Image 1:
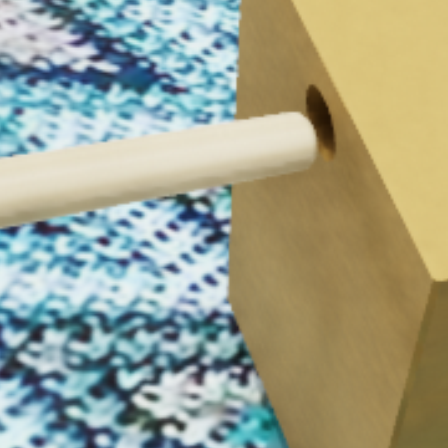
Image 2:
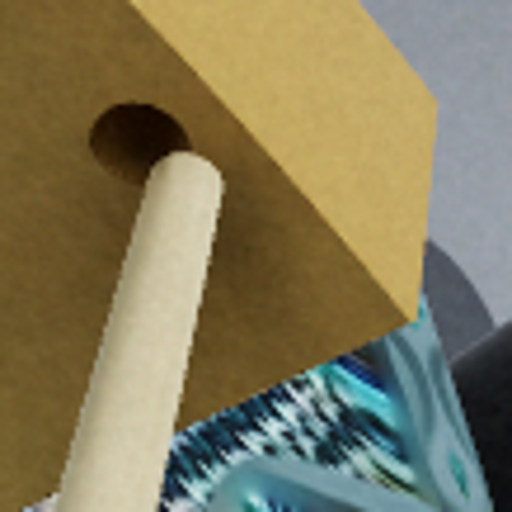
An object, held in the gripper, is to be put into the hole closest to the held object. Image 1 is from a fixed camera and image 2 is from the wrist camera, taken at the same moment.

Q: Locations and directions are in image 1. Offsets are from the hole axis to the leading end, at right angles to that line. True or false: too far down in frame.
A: True
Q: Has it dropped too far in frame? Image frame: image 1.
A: Yes
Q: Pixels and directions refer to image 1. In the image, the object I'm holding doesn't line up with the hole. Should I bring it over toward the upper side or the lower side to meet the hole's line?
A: upper
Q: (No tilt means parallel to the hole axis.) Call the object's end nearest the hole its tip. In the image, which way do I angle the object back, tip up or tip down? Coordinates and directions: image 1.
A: Tip up
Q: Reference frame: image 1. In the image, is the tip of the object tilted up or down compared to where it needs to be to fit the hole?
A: down
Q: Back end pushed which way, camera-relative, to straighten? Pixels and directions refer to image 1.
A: Away from the camera.
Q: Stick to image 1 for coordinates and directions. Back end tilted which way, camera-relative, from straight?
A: Toward the camera.
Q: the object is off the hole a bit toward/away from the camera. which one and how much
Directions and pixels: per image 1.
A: toward, 4.3 mm
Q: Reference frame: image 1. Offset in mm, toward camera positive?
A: 4.3 mm
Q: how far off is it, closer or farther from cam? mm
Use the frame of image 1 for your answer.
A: closer, 4.3 mm
